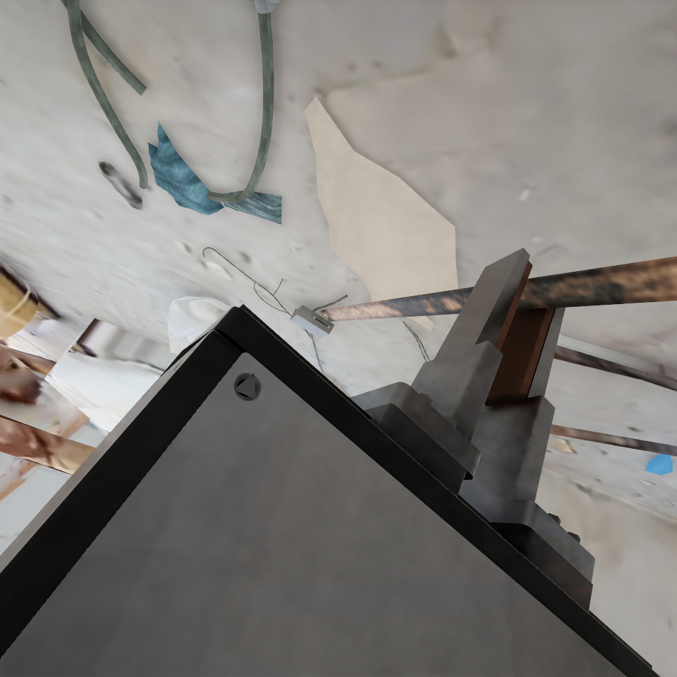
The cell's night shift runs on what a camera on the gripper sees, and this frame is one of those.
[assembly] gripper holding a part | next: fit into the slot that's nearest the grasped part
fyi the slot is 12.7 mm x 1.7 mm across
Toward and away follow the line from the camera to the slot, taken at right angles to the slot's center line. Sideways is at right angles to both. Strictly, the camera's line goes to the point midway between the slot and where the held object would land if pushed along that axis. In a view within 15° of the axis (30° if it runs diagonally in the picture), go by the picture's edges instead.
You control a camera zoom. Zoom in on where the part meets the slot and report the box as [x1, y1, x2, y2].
[270, 260, 370, 360]
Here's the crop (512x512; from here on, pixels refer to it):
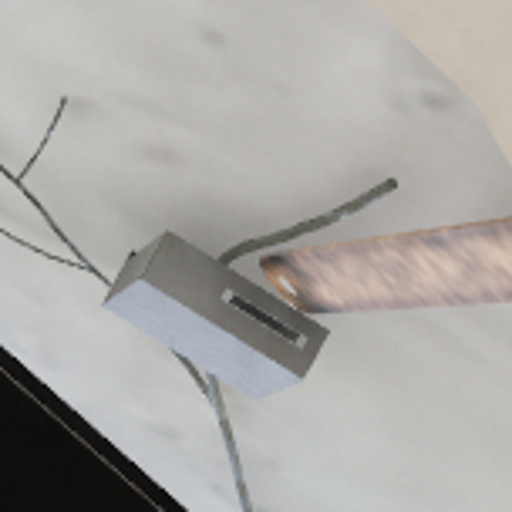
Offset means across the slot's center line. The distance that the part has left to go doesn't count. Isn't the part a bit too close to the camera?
No
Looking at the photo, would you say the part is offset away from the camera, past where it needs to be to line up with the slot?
Yes
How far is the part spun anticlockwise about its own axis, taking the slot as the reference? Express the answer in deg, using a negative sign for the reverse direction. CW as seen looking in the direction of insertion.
-16
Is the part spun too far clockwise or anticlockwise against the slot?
clockwise
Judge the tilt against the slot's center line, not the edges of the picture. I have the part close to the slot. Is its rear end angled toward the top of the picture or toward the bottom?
Bottom
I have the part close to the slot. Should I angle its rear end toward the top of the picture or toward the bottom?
Top
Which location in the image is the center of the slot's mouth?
(264, 318)
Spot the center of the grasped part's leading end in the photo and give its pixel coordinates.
(276, 285)
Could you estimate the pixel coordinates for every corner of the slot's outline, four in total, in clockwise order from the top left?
(233, 293), (300, 334), (295, 343), (228, 302)
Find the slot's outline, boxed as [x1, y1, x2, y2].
[228, 293, 300, 343]
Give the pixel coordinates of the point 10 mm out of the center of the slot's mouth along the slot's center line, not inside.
(282, 309)
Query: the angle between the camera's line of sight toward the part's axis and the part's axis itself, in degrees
17 deg
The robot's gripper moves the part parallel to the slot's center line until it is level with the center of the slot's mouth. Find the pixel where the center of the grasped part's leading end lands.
(271, 288)
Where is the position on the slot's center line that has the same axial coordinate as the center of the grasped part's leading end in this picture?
(269, 316)
